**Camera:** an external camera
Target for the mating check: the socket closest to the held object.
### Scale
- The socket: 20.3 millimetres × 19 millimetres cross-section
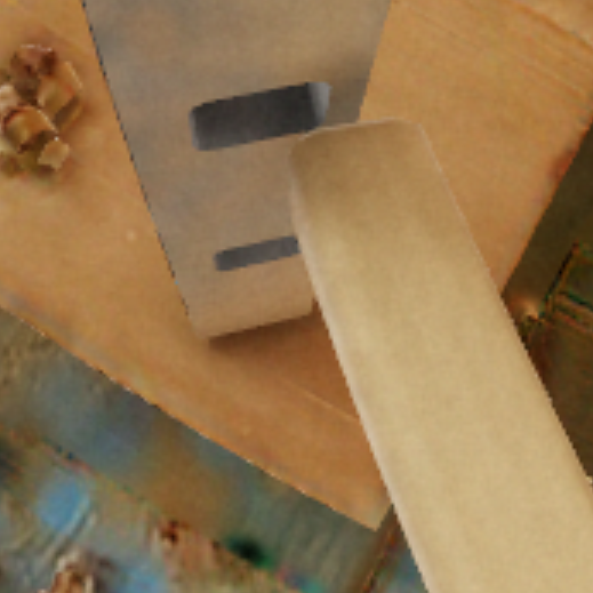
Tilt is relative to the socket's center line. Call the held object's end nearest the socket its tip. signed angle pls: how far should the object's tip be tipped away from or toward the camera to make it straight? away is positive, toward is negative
-27°
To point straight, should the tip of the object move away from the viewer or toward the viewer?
toward
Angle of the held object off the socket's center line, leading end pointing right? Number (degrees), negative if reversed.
-4
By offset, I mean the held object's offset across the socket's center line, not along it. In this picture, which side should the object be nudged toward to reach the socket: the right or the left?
It should be nudged toward the left.
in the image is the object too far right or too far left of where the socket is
too far right
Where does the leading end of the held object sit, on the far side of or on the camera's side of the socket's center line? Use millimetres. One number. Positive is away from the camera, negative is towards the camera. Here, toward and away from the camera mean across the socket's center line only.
+1.7
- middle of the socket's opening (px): (259, 117)
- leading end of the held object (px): (351, 162)
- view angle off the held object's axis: 46 degrees
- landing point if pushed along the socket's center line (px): (336, 103)
